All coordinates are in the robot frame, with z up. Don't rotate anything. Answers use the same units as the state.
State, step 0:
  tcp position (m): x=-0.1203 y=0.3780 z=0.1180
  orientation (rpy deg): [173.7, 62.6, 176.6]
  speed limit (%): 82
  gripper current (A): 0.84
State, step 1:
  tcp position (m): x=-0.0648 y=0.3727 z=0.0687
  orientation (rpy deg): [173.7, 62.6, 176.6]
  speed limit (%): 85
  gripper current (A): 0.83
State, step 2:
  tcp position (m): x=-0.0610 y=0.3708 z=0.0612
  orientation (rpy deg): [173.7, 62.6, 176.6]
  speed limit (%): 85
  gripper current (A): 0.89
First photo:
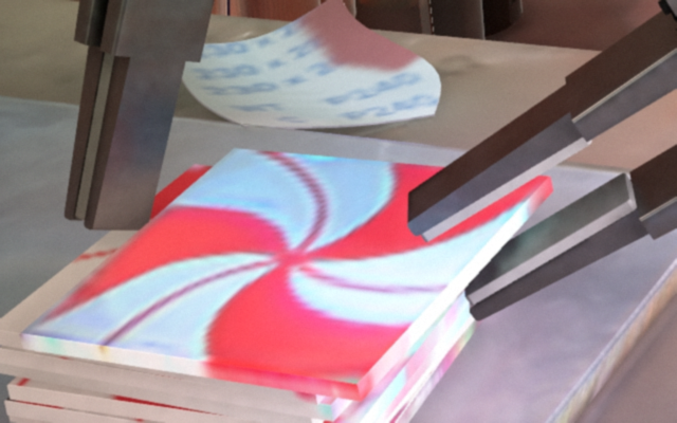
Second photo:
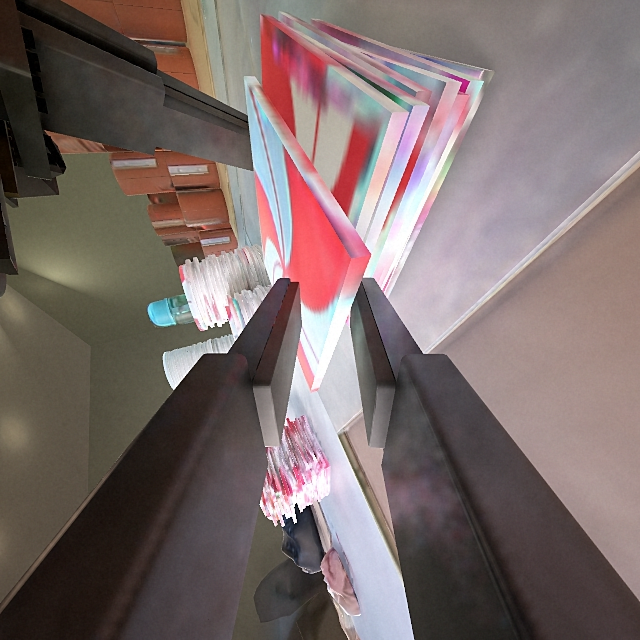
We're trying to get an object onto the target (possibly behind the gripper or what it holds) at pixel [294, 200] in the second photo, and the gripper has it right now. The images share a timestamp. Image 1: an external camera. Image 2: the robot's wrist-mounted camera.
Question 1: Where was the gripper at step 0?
x=-0.1203 y=0.3780 z=0.1180
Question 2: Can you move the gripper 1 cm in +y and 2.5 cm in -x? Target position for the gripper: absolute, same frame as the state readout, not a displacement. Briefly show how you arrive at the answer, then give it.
Now at x=-0.0610 y=0.3708 z=0.0612
Move by x=-0.0250 y=0.0100 z=0.0000
x: -0.0610 - 0.0250 = -0.0860
y: 0.3708 + 0.0100 = 0.3808
z: 0.0612 + 0.0000 = 0.0612
Answer: x=-0.0860 y=0.3808 z=0.0612
